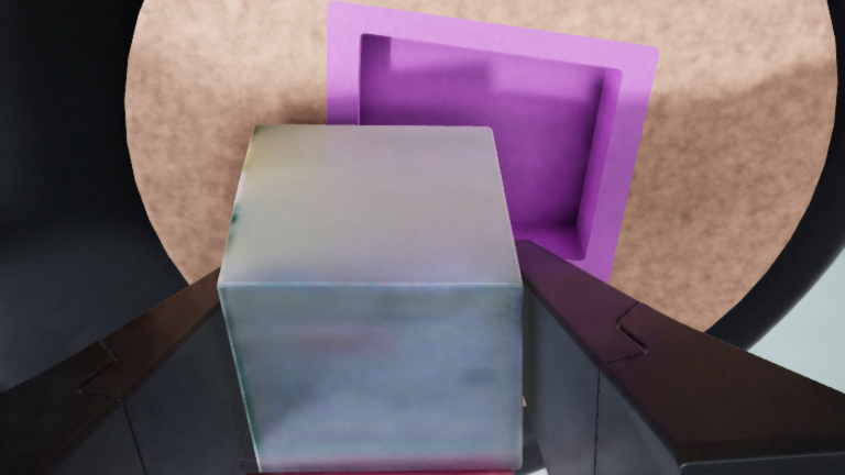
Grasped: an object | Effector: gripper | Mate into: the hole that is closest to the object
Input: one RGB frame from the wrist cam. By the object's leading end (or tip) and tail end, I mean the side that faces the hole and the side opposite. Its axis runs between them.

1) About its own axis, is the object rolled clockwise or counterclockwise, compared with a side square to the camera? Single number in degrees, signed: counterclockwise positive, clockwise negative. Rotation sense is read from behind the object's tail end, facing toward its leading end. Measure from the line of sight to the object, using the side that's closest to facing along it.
3.0

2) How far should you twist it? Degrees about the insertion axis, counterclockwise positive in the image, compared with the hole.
-7.3

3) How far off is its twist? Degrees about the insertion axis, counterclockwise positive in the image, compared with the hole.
+7.3

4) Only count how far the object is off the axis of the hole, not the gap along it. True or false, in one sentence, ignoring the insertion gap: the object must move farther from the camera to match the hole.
False, it must not move farther from the camera.

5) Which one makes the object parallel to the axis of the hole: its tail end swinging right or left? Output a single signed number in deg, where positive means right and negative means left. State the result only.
-0.7

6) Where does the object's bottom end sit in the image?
[381, 212]

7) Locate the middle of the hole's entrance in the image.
[480, 155]

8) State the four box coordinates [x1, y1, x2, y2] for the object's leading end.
[255, 116, 498, 297]

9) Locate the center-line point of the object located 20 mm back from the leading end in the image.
[380, 283]

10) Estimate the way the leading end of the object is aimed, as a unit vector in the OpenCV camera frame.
[-0.03, -0.55, 0.83]

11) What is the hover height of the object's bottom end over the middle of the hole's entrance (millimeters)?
3.9

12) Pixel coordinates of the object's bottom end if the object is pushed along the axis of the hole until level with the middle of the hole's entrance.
[381, 199]

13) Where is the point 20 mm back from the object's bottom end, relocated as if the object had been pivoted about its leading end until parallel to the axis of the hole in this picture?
[378, 283]
